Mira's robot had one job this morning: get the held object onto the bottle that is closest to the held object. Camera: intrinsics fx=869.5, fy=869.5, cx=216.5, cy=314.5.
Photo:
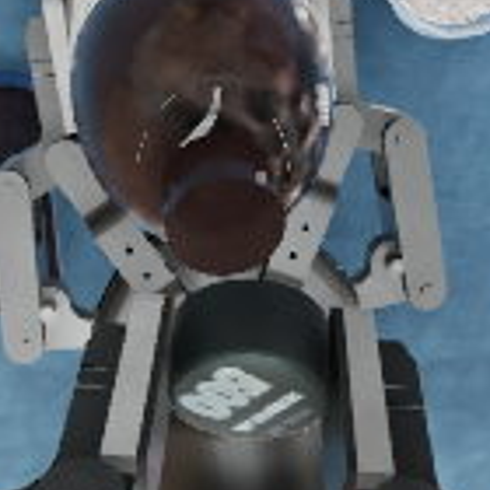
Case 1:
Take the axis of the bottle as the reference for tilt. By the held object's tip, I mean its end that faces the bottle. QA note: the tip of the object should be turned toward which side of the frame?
Left
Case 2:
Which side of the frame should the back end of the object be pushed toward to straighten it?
Right
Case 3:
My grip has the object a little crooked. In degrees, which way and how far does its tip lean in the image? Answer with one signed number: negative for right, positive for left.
-11°
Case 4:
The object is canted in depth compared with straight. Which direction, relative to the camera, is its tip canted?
Toward the camera
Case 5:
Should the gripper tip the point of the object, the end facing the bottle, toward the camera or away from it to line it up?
Away from it
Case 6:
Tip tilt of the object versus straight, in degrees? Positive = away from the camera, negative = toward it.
-10°
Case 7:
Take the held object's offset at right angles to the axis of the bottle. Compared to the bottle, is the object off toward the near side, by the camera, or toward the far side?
Toward the far side, 4 mm.
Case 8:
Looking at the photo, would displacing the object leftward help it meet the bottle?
Yes
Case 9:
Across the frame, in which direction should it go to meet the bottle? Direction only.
left
